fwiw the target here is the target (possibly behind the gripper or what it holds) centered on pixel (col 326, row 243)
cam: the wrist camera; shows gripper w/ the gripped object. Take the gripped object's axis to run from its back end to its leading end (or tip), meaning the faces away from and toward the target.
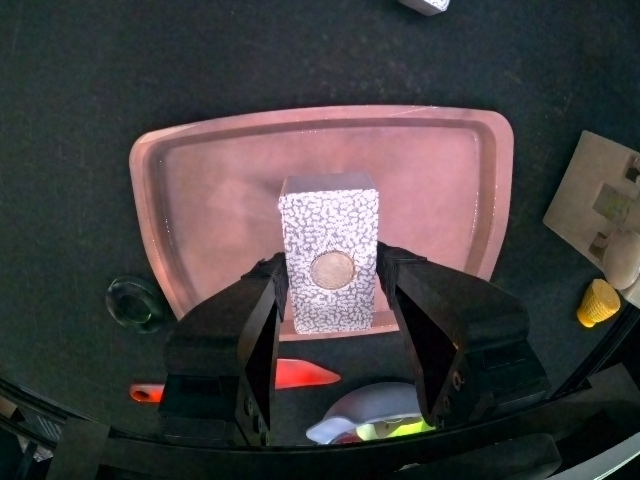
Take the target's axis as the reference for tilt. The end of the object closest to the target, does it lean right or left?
It leans right.

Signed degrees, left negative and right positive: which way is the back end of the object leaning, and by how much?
-2°

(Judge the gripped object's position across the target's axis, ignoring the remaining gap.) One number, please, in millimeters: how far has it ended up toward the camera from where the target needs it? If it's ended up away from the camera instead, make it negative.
+15.7 mm

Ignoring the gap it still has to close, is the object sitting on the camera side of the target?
Yes
